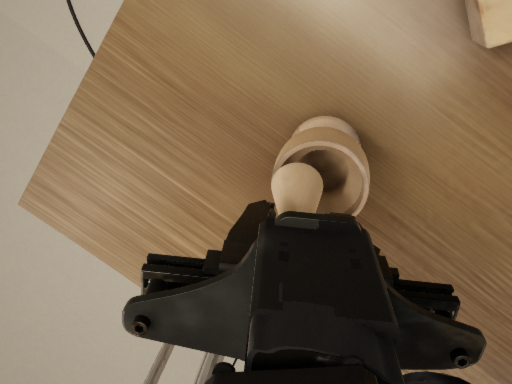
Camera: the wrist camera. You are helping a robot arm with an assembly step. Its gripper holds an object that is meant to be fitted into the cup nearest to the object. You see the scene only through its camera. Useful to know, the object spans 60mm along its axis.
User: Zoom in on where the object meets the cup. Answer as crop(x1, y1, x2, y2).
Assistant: crop(230, 90, 440, 300)
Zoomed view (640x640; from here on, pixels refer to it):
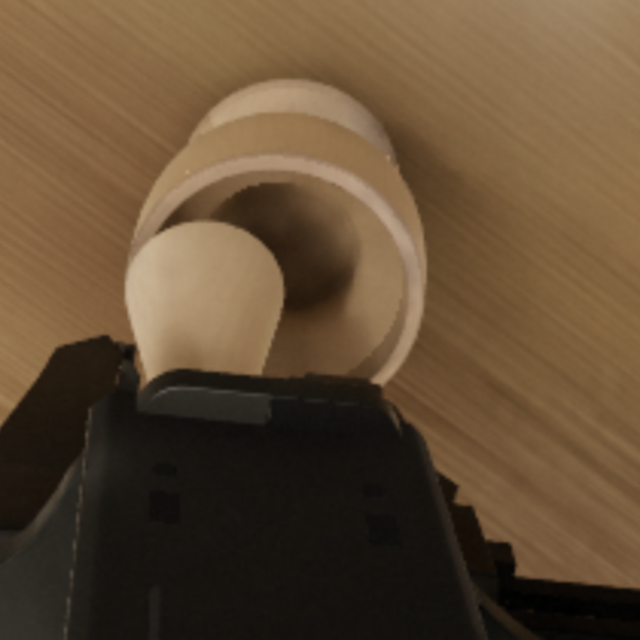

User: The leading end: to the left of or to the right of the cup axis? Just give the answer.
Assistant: left

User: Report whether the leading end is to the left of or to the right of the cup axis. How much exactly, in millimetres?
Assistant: 10.7 mm left

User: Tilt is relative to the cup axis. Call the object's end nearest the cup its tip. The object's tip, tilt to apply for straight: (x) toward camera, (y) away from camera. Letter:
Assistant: y

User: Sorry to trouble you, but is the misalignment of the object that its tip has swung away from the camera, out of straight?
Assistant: No

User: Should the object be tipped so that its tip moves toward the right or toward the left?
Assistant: Its tip should move toward the right.

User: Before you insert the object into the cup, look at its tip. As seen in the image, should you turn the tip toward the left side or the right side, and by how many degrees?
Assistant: The right side, 5 degrees
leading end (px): x=204, y=292
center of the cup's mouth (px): x=272, y=296
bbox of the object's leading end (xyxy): [125, 220, 284, 360]
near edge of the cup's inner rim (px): x=295, y=171
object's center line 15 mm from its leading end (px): x=203, y=337
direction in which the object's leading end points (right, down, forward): [0.08, -0.47, 0.88]
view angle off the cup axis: 23°
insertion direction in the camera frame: [0.17, -0.39, 0.90]
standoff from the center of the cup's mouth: 3.6 mm
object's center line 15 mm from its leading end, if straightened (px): x=195, y=330
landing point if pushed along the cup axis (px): x=206, y=283
